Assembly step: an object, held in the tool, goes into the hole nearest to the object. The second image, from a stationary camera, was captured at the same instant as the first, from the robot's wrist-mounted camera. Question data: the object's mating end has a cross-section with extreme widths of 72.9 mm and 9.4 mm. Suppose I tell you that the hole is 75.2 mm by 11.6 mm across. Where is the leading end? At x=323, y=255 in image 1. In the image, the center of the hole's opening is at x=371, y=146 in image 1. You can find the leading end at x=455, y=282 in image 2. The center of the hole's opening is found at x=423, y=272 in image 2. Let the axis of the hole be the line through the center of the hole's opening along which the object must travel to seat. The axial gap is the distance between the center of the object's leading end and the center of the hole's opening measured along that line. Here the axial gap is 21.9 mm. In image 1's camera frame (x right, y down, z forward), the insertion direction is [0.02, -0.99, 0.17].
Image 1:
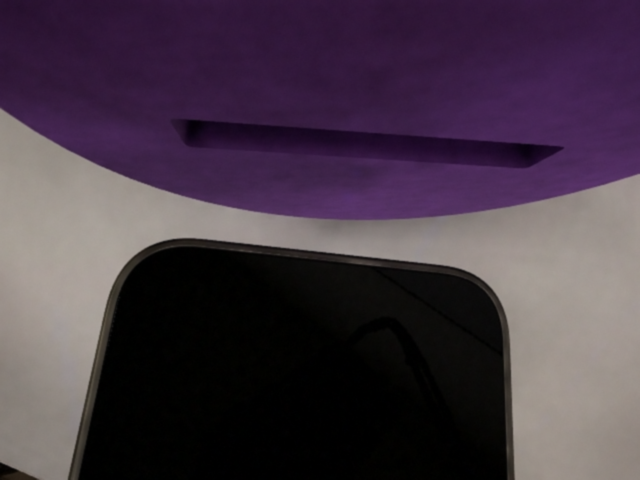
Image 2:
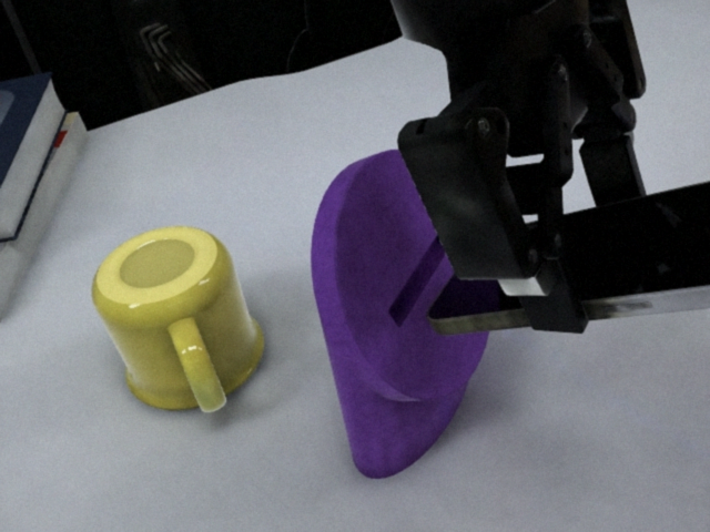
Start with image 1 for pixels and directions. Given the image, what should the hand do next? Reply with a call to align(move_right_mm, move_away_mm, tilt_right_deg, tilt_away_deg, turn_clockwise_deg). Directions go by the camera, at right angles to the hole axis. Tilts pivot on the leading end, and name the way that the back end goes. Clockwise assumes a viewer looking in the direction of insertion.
align(9.3, -2.3, 3, 3, -2)

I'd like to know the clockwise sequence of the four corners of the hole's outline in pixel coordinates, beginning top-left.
x=167, y=118, x=567, y=146, x=526, y=168, x=186, y=146

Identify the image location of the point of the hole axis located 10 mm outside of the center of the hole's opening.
x=371, y=194

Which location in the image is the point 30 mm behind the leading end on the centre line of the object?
x=309, y=419

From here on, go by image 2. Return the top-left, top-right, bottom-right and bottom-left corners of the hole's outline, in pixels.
x=445, y=221, x=455, y=238, x=399, y=328, x=387, y=311

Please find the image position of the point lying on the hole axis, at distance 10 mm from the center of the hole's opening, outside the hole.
x=439, y=269

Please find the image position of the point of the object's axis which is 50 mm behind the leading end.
x=542, y=267

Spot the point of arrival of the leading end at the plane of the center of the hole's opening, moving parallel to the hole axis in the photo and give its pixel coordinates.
x=420, y=288

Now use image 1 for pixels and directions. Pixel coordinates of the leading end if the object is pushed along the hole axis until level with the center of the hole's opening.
x=326, y=152

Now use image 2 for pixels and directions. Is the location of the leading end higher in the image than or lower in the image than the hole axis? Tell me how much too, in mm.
lower, 8.0 mm

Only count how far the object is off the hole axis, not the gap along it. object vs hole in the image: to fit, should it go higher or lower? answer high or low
high
